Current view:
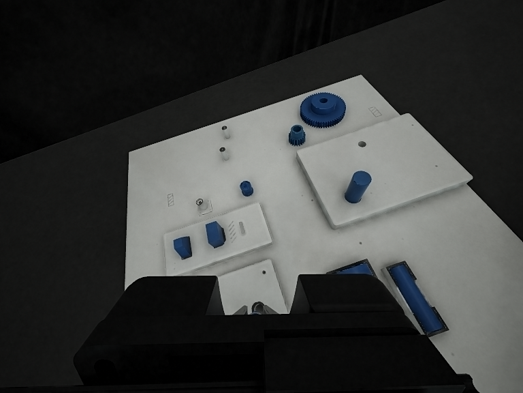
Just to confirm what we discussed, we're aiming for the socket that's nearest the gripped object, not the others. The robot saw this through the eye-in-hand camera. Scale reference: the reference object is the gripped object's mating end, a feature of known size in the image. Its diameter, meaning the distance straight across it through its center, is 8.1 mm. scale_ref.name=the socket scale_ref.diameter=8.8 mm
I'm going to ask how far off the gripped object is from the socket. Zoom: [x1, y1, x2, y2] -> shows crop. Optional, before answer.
[200, 260, 300, 360]
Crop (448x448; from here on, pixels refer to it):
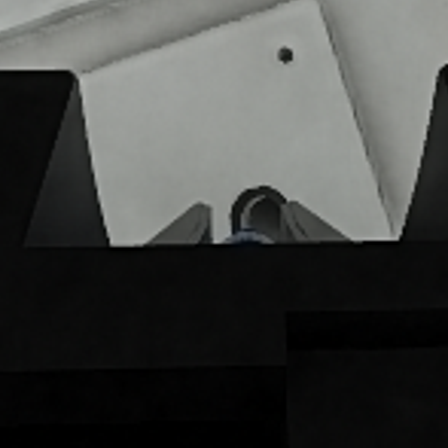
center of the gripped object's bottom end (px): (245, 254)
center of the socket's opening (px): (261, 220)
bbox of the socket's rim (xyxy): [240, 196, 283, 246]
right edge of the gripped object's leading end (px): (269, 253)
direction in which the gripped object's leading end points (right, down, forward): [-0.03, 0.38, 0.93]

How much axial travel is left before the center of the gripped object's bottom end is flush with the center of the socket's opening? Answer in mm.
Can't tell exactly from nearly end-on: about 10 to 32 mm. A side view would help.
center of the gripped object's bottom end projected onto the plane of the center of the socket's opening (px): (268, 249)

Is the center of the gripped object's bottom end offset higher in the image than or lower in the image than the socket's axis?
lower

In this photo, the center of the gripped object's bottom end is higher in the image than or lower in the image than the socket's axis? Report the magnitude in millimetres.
5.0 mm lower

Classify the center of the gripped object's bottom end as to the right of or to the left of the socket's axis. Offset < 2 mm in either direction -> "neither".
neither
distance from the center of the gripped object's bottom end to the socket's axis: 5.1 mm
